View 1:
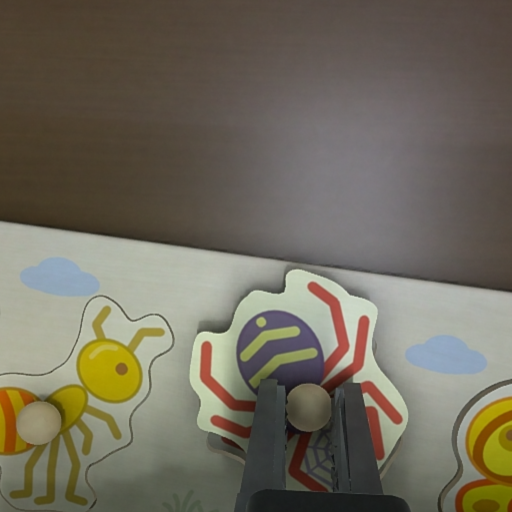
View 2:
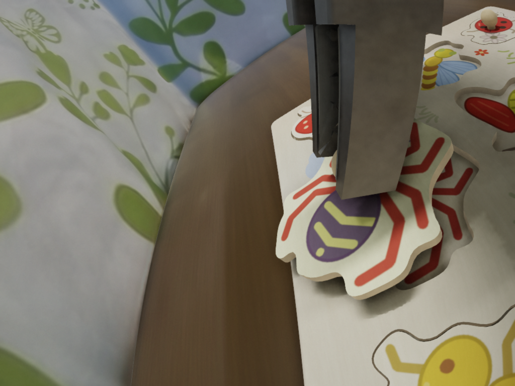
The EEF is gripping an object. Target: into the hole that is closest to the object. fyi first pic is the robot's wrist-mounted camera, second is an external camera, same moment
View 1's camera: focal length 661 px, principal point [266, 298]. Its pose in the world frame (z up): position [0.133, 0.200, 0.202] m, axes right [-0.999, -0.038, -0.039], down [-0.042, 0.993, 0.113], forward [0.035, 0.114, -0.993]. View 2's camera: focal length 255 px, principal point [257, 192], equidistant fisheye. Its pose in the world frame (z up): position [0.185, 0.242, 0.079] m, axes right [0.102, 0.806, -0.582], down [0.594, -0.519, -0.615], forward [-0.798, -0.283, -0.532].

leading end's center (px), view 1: [301, 387]
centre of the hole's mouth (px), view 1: [303, 415]
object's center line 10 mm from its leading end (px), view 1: [302, 392]
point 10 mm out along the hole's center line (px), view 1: [304, 425]
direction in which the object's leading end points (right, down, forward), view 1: [0.01, 0.01, 1.00]
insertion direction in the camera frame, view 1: [0.04, -0.11, 0.99]
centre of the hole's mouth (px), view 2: [397, 198]
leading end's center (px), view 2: [360, 196]
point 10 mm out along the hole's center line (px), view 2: [390, 179]
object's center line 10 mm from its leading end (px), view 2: [345, 177]
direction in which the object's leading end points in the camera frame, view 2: [0.68, 0.56, 0.48]
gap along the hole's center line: 12.2 mm
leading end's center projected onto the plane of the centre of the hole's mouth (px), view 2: [371, 218]
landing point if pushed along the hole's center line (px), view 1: [300, 377]
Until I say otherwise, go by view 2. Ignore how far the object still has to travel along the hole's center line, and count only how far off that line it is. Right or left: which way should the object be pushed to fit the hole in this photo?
It should be pushed to the right.
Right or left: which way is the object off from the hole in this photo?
It's off to the left.
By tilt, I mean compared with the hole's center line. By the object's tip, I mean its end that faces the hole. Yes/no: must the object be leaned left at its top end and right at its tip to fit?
no
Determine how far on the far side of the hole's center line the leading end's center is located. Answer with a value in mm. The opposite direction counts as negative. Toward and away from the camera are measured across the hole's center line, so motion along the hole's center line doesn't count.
-3.4
